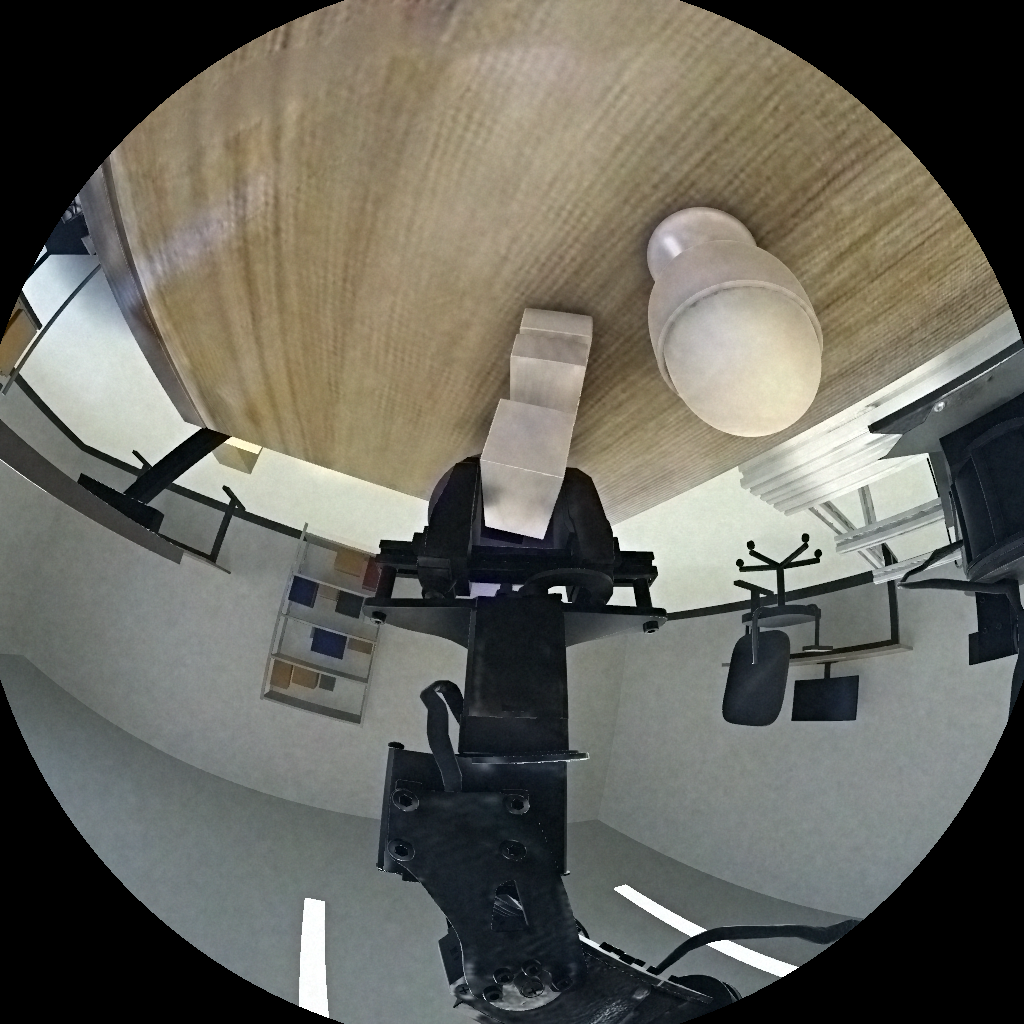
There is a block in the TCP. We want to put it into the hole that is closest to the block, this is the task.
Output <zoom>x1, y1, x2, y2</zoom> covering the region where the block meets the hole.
<zoom>410, 410, 610, 610</zoom>
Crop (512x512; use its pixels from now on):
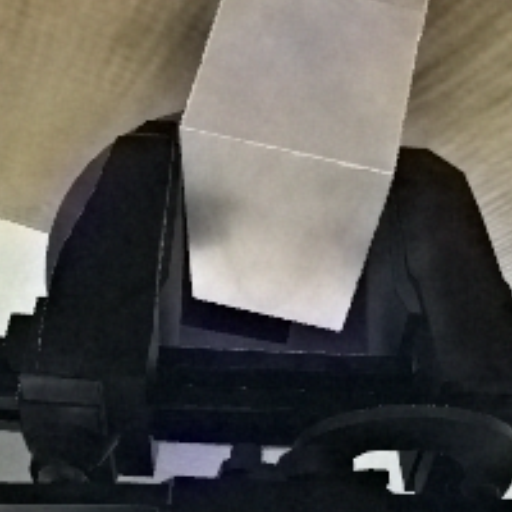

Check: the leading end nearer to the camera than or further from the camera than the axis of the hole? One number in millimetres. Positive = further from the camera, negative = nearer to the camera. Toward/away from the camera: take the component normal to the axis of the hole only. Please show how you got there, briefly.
Leading end at (282, 247), hole at (223, 258)
Gap along the axis ≈ 2.9 mm
Pushed straight in, it lands at (282, 253)
Its miss has a component of 7.3 px further from the camera
Scale that way ≈ 4.62 px/mm
Offset = 7.3 / 4.62 = 1.6 mm
Final answer: 1.6

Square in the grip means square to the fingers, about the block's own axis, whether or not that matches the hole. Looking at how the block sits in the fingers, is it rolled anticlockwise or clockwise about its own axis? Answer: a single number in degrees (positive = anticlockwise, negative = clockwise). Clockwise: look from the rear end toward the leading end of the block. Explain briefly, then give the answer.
Across its leading end, its midline runs from (210, 231) to (355, 264)
Square in the fingers, that would run from (208, 244) to (356, 251)
So it's rolled about 11° clockwise
Final answer: -11

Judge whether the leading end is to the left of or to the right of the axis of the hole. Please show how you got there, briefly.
Leading end at (282, 247), hole at (223, 258)
Gap along the axis ≈ 2.9 mm
Pushed straight in, it lands at (282, 253)
Its miss has a component of 58.2 px to the right
Scale that way ≈ 5.04 px/mm
Offset = 58.2 / 5.04 = 11.5 mm
Final answer: Right
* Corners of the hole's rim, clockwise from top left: (165, 177), (312, 203), (286, 344), (130, 315)
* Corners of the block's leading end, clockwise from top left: (228, 168), (368, 200), (341, 332), (192, 298)
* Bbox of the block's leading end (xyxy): [192, 168, 368, 332]
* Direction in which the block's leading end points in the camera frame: [-0.03, 0.40, 0.92]
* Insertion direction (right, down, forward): [-0.03, 0.39, 0.92]
